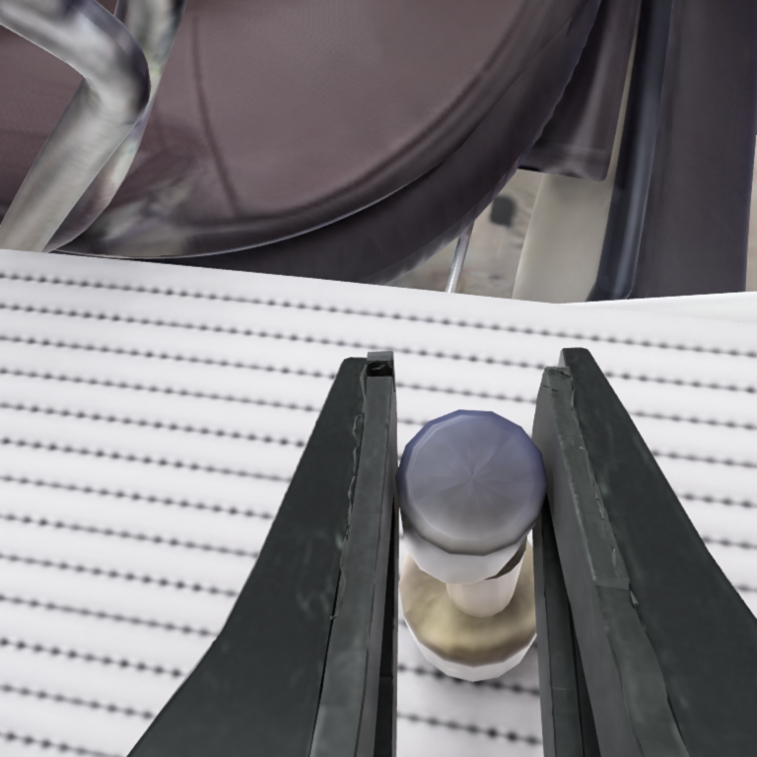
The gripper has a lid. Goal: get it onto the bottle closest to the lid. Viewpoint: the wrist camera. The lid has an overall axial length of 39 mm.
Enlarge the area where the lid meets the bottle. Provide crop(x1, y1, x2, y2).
crop(290, 370, 590, 670)
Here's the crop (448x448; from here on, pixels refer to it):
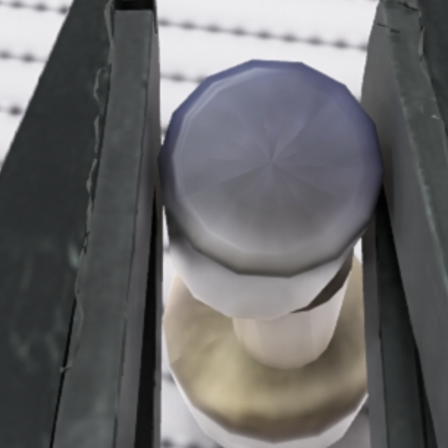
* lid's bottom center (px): (254, 233)
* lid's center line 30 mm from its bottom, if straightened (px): (249, 125)
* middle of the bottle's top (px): (288, 246)
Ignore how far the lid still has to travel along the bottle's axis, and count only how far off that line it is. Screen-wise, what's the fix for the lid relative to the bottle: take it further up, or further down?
Take it further down on the screen.
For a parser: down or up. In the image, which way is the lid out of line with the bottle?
up
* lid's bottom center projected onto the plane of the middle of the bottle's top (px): (255, 238)
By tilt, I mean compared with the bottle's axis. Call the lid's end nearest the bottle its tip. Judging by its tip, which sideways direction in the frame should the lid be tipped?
Right
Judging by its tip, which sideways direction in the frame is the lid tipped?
Left
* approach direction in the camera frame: [0.10, 0.41, 0.91]
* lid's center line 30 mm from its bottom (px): (266, 183)
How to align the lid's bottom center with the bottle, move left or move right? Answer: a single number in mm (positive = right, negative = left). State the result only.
+3.0
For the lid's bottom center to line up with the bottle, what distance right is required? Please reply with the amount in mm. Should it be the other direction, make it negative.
+3.0
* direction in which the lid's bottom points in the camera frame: [0.07, 0.28, 0.96]
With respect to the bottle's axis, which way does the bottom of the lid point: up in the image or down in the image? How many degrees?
up, 7.8°
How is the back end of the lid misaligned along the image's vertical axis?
Tilted down
